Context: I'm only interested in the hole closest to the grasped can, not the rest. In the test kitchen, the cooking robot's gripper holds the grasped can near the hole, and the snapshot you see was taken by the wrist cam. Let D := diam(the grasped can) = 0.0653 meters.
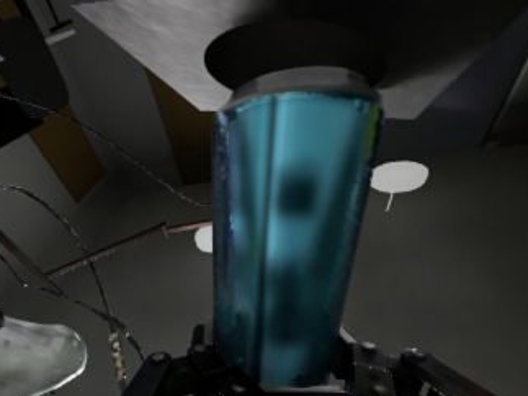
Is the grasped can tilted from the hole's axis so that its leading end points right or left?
left
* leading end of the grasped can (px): (293, 97)
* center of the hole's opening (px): (289, 74)
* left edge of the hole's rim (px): (206, 67)
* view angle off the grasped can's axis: 74°
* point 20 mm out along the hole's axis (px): (277, 135)
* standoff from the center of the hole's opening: 0.7 cm
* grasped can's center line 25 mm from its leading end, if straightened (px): (278, 169)
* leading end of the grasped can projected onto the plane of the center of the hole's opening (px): (298, 73)
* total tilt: 8°
